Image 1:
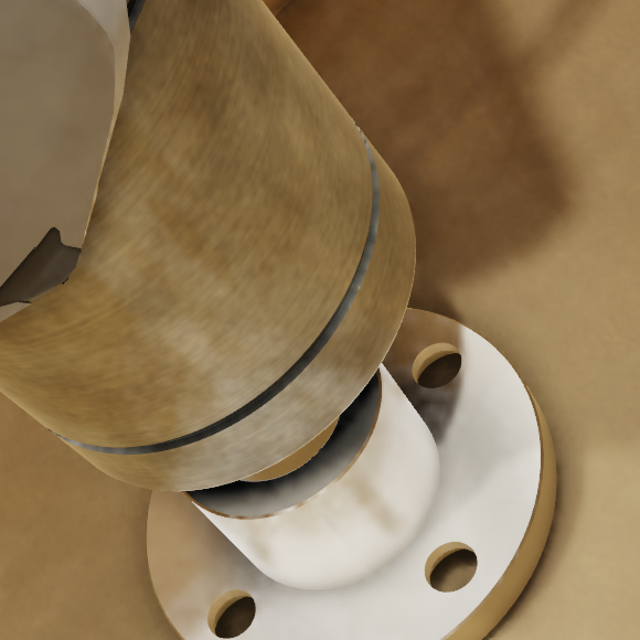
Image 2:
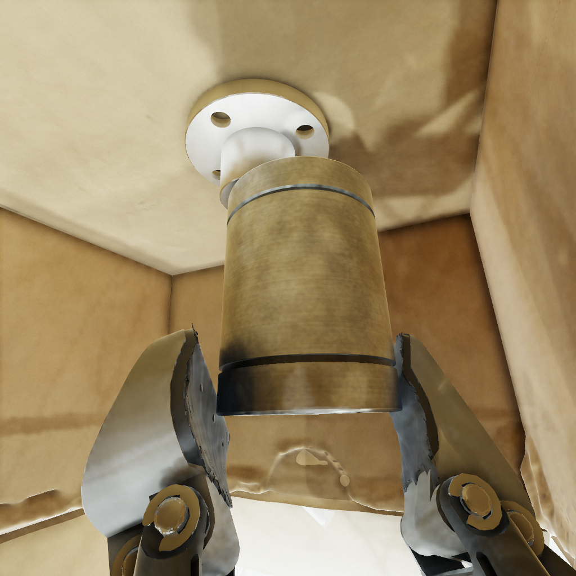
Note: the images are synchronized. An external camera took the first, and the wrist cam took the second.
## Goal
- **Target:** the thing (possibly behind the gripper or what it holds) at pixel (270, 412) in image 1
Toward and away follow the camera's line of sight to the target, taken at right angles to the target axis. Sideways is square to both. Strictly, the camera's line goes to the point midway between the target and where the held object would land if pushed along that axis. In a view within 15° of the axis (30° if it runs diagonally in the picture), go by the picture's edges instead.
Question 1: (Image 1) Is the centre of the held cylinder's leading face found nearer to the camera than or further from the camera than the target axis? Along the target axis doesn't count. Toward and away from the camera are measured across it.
Further
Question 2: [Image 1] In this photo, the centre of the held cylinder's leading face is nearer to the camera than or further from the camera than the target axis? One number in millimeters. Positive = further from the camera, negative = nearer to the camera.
14.5
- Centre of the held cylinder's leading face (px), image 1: [226, 304]
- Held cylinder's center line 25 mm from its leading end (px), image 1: [117, 193]
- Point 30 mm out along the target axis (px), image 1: [154, 275]
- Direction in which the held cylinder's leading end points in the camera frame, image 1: [0.48, 0.41, 0.77]
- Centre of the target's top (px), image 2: [258, 200]
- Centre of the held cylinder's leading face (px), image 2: [299, 207]
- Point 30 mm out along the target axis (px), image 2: [258, 276]
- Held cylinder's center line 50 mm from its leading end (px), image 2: [305, 343]
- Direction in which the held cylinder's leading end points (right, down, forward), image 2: [-0.02, -0.93, 0.37]
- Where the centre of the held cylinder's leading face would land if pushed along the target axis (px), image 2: [299, 198]
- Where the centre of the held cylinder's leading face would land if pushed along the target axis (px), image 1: [240, 320]
